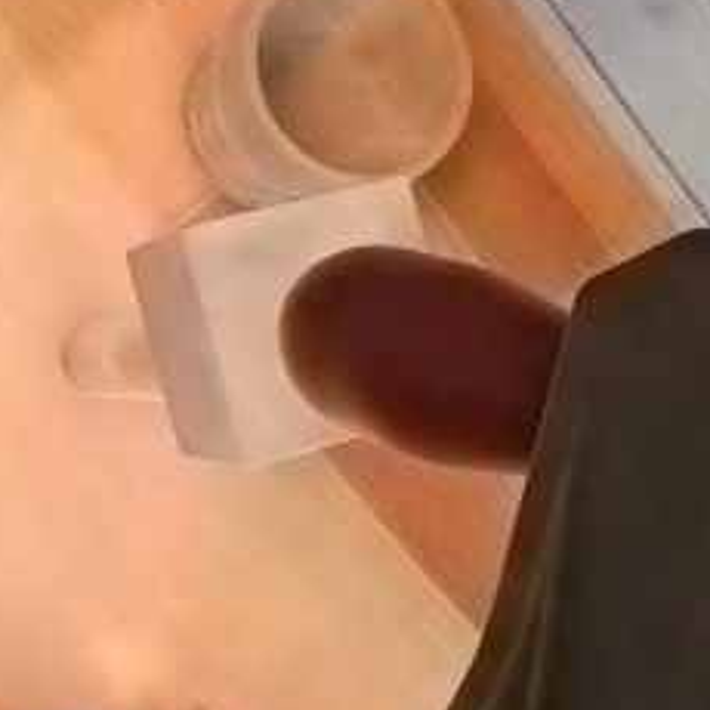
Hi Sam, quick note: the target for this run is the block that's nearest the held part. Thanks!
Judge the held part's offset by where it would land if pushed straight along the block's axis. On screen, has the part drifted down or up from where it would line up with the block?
Down

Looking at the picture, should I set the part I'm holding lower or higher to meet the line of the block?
higher

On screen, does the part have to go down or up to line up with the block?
Up

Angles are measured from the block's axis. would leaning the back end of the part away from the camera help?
no

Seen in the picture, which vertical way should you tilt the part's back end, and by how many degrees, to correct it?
Up, 11.6°

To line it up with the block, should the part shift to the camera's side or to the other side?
the other side

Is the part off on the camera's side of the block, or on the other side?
the camera's side

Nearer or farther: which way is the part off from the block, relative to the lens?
Nearer
